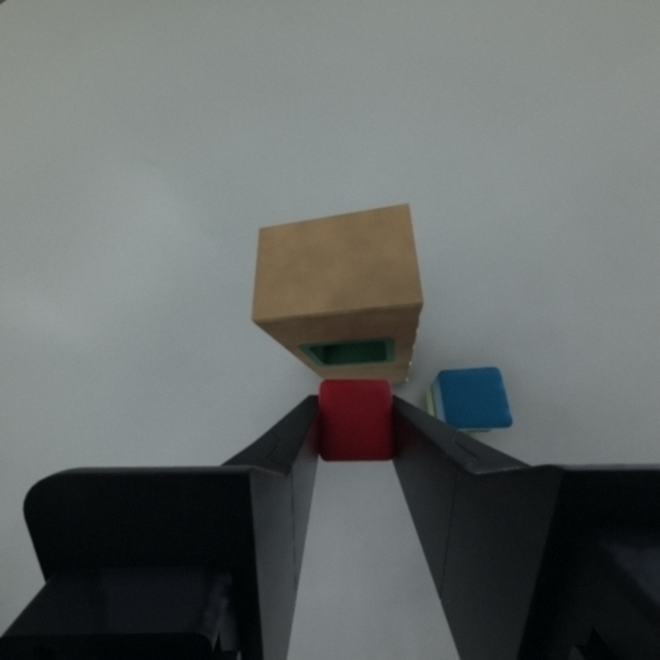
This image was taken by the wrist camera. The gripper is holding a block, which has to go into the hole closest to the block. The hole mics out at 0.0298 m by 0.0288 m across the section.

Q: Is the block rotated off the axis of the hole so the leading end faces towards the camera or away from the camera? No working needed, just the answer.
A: towards
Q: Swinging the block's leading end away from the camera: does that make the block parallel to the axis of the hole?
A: yes
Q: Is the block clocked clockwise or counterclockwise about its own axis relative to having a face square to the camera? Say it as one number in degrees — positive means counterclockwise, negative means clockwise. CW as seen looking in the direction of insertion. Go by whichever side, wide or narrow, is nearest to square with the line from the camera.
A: -8
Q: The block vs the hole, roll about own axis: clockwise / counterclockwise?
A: clockwise
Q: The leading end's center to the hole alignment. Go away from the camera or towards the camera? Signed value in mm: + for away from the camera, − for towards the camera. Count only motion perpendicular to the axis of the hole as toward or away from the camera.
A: +3.2
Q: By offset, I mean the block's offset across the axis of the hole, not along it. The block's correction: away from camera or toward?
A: Away from the camera.
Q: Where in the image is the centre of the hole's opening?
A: [350, 354]
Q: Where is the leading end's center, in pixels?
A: [351, 382]
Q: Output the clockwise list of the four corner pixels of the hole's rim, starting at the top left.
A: [306, 346], [385, 340], [387, 360], [324, 365]
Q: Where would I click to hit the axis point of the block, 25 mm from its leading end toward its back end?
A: [353, 452]
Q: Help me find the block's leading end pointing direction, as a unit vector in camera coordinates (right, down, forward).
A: [0.00, -0.96, 0.27]
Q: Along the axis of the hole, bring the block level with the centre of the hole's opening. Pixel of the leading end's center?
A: [350, 352]
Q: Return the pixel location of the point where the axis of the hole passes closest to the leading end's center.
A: [351, 383]
